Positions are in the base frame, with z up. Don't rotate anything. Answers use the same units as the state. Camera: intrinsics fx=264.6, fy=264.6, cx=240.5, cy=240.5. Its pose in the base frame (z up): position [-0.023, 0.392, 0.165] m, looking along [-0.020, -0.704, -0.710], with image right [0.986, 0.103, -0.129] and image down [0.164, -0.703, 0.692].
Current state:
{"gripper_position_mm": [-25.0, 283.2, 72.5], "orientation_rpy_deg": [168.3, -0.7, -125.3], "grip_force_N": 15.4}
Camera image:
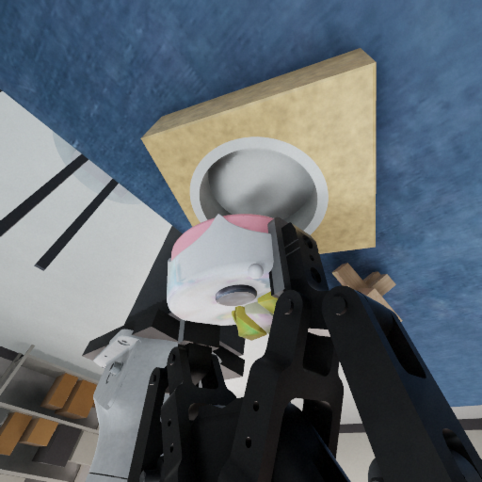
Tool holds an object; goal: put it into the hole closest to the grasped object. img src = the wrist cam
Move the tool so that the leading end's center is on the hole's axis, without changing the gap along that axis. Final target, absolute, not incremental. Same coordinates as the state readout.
[-17.2, 292.7, 72.5]
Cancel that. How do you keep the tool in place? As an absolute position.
[-25.0, 283.2, 72.5]
